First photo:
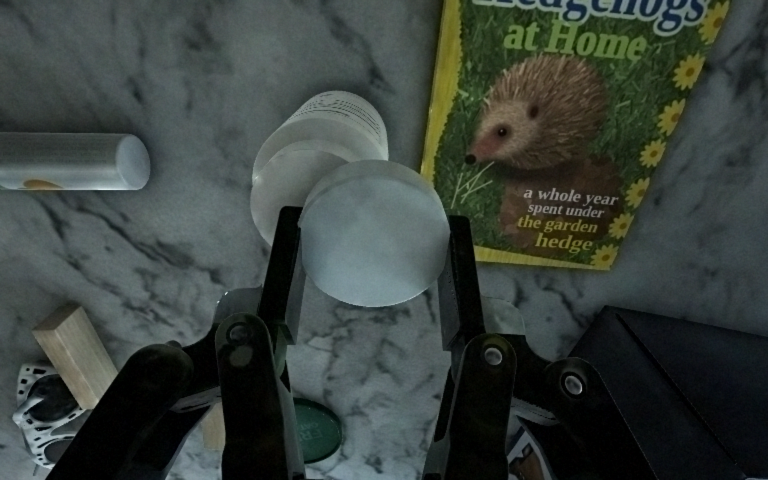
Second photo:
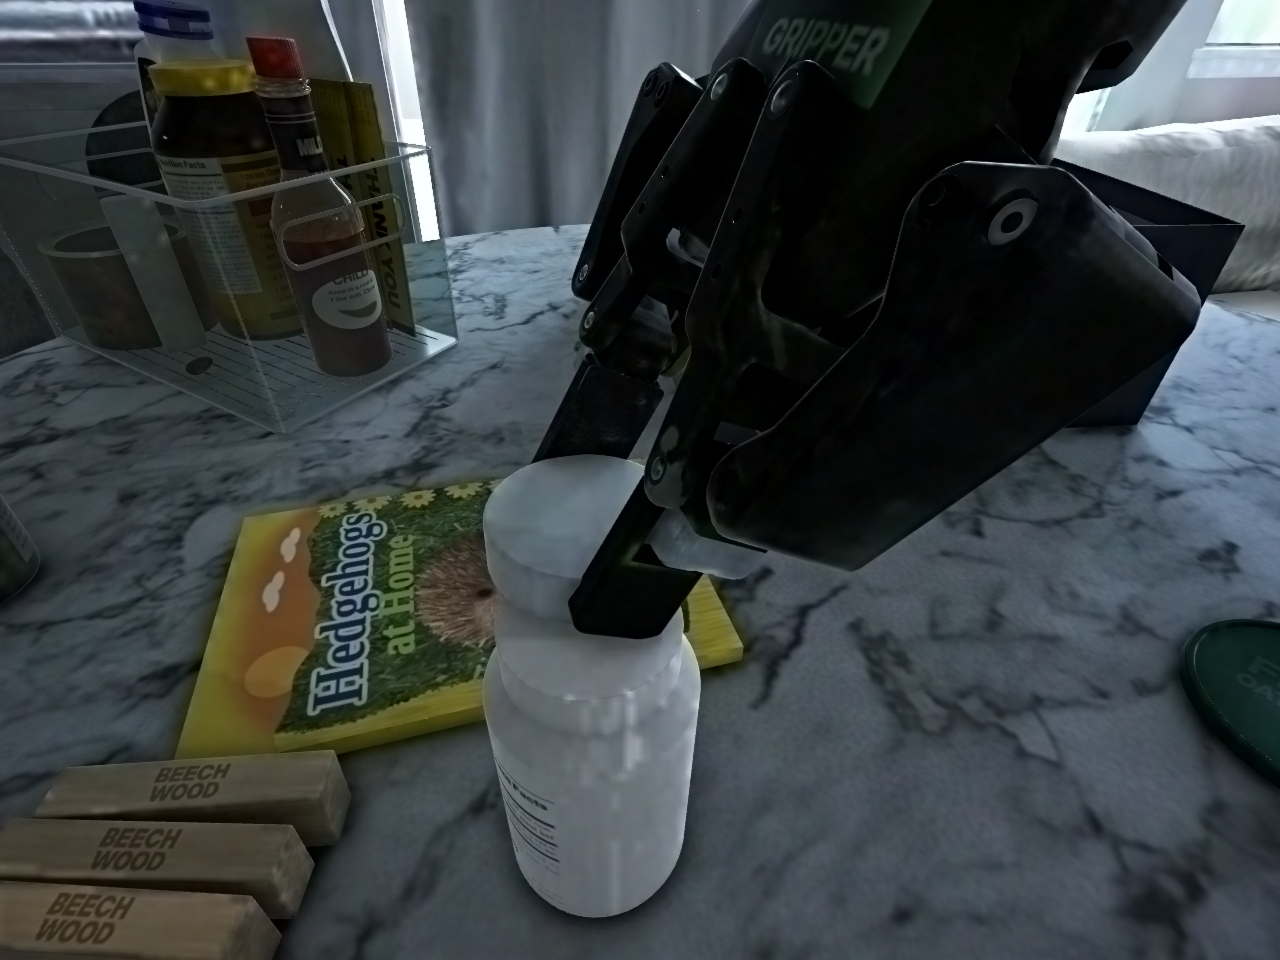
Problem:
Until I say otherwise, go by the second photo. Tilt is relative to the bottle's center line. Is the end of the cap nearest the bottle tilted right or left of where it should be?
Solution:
left

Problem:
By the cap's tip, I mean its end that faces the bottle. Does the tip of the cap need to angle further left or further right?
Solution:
Further right

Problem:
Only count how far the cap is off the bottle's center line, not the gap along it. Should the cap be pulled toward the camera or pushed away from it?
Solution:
pulled

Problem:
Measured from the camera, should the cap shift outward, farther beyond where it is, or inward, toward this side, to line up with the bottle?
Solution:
Inward

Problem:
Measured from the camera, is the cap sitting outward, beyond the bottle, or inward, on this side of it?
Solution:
Outward
